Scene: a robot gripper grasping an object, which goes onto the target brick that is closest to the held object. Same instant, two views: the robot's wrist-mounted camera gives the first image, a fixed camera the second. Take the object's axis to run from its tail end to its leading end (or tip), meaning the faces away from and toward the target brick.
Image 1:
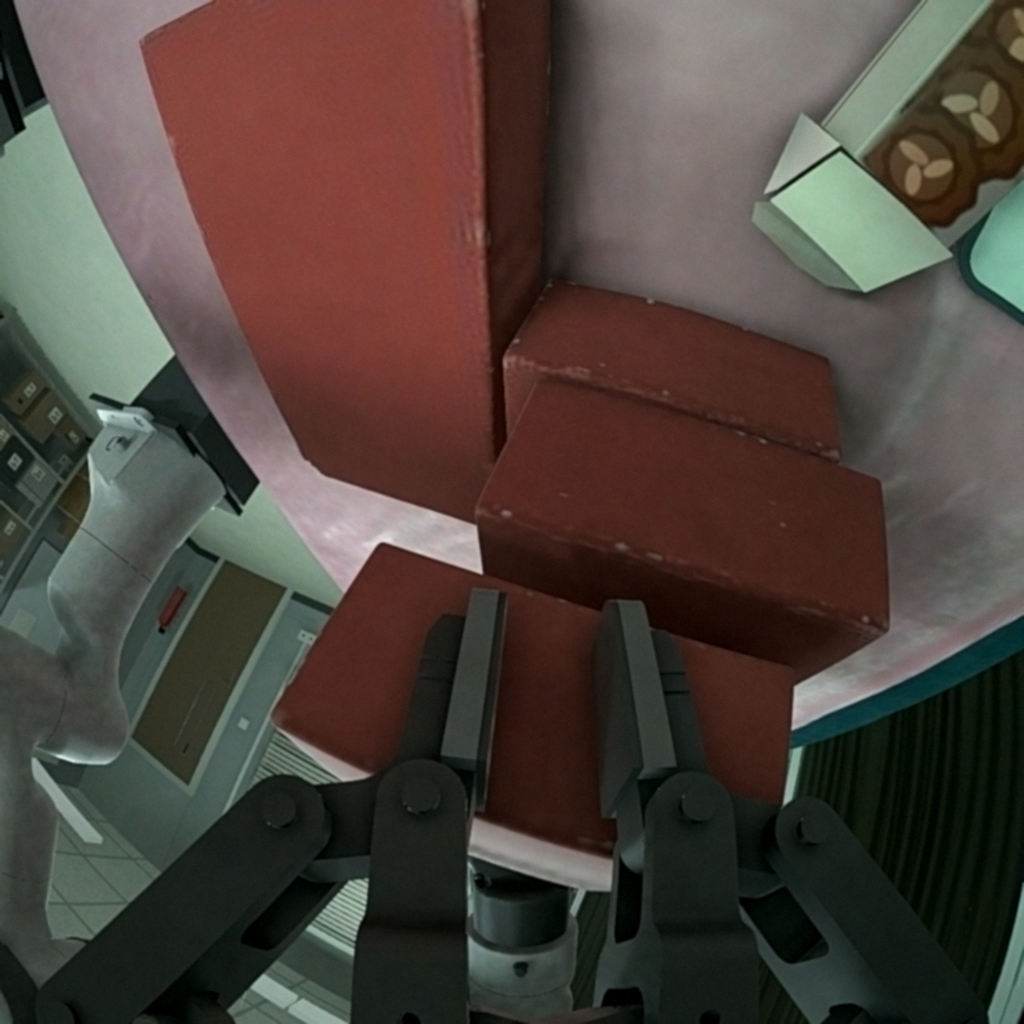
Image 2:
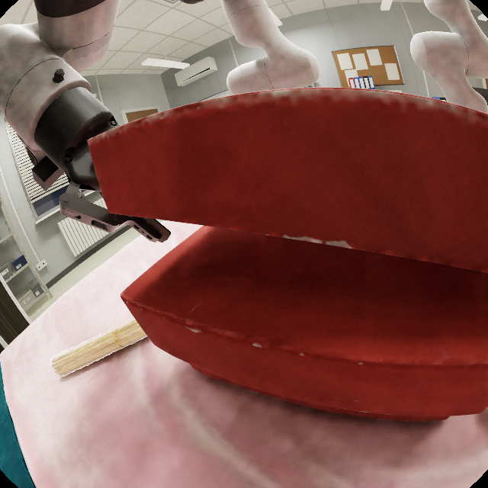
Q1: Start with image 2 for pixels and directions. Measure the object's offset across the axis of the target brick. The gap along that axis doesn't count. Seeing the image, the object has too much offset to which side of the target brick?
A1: The right
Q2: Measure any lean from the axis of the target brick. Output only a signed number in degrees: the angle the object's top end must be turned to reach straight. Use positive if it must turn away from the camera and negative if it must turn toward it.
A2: 4
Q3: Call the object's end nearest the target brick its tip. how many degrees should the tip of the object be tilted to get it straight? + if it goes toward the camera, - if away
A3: +4°
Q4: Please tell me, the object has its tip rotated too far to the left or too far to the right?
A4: Too far to the left.
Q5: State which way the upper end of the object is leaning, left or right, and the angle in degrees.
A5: Right, 9 degrees
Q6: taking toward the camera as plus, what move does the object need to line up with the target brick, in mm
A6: +20 mm
